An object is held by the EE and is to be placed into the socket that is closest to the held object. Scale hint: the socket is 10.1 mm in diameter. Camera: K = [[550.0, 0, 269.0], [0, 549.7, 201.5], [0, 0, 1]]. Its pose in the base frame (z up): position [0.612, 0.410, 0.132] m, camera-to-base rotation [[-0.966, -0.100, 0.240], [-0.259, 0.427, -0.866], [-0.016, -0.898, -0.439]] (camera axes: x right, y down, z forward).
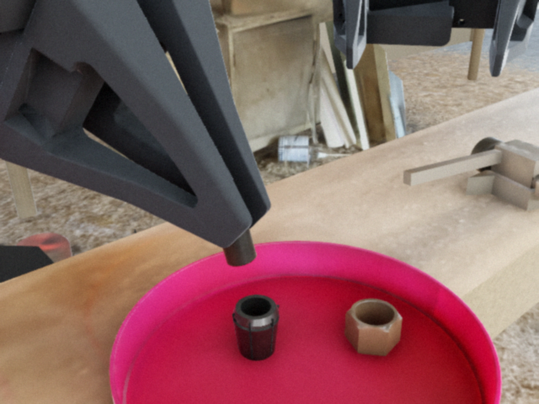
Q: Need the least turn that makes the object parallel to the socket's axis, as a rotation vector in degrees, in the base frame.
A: [-3, -14, 0]
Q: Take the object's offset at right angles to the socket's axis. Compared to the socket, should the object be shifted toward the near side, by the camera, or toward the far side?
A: Toward the far side, 3.7 mm.
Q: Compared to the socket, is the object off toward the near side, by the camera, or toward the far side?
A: Toward the near side, 3.7 mm.
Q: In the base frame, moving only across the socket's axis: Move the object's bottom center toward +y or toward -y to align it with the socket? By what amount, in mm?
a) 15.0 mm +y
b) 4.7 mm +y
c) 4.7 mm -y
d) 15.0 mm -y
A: c
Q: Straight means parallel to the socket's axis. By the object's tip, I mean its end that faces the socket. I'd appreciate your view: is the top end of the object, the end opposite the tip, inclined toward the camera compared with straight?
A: No
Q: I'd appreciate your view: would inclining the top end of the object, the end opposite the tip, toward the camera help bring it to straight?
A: Yes
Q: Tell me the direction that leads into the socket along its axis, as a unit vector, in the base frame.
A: [0.00, 0.00, -1.00]
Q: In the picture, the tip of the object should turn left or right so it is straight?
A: left
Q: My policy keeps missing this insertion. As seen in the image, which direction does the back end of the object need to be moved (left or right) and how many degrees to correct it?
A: Right, 13 degrees
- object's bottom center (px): (242, 259)
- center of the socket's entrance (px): (255, 306)
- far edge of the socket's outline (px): (255, 297)
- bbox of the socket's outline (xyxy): [240, 297, 271, 316]
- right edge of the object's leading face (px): (257, 256)
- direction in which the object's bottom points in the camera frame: [0.24, 0.92, 0.32]
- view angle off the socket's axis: 53°
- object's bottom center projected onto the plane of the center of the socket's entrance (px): (244, 314)
